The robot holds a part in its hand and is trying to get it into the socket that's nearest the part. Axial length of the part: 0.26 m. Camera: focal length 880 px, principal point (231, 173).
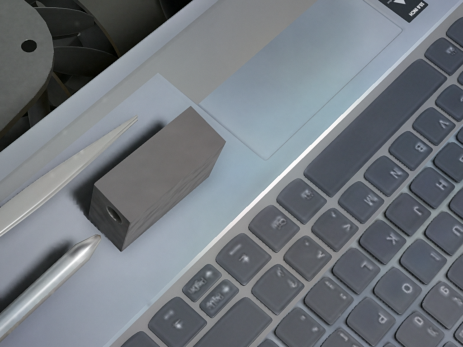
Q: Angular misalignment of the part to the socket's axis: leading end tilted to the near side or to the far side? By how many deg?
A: Near side, 10°
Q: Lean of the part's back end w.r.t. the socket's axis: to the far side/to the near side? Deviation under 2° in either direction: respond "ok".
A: Far side
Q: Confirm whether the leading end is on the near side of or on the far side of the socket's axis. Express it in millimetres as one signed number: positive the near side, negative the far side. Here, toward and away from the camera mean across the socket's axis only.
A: +9.8
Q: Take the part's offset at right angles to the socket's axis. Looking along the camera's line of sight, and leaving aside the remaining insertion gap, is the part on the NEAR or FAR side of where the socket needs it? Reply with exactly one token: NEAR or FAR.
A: NEAR
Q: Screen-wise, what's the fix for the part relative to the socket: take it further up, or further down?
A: Take it further up on the screen.
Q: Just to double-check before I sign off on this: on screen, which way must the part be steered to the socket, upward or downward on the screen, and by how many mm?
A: Upward, 2.7 mm
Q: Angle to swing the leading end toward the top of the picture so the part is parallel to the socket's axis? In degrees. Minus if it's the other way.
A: -3
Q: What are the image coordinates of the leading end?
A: (100, 235)
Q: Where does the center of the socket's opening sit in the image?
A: (113, 214)
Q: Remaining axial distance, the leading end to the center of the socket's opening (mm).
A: 11.8 mm
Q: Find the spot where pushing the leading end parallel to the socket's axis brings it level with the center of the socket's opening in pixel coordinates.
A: (124, 215)
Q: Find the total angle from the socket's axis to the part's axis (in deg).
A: 11°
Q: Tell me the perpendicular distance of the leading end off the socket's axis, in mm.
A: 10.2 mm
